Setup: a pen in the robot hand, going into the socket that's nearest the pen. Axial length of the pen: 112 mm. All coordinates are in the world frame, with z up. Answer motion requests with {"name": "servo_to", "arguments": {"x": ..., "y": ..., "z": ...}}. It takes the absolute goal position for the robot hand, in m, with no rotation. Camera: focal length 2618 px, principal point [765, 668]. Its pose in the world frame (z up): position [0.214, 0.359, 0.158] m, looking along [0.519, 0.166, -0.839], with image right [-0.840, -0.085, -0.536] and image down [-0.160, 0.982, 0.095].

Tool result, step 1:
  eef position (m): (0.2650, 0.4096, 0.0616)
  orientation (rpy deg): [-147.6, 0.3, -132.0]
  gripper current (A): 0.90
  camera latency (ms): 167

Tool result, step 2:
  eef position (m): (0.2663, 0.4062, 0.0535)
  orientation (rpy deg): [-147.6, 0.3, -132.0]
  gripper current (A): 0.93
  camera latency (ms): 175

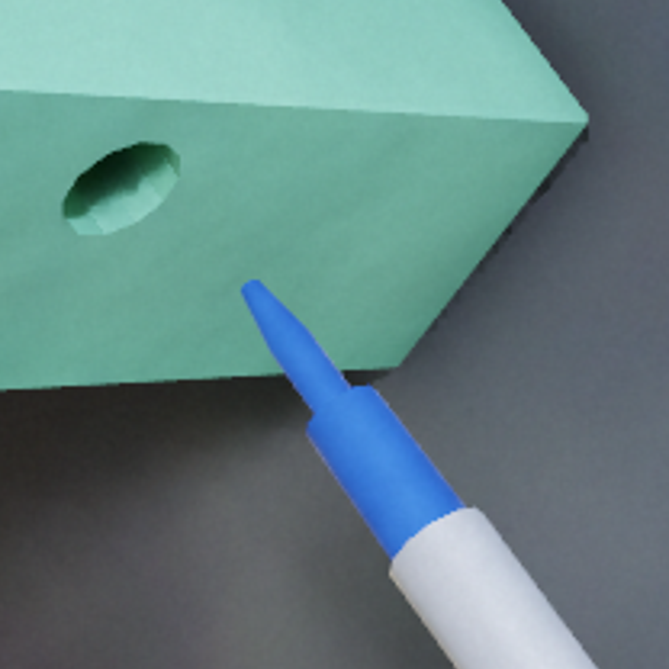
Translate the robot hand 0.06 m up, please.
{"name": "servo_to", "arguments": {"x": 0.2663, "y": 0.4062, "z": 0.1135}}
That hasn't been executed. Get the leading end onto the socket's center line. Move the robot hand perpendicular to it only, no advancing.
{"name": "servo_to", "arguments": {"x": 0.2686, "y": 0.4087, "z": 0.0535}}
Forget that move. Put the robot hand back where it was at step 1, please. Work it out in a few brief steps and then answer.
Now at (0.2663, 0.4062, 0.0535)
Move by (-0.0013, 0.0034, 0.0081)
x: 0.2663 - 0.0013 = 0.2650
y: 0.4062 + 0.0034 = 0.4096
z: 0.0535 + 0.0081 = 0.0616
=> {"name": "servo_to", "arguments": {"x": 0.2650, "y": 0.4096, "z": 0.0616}}
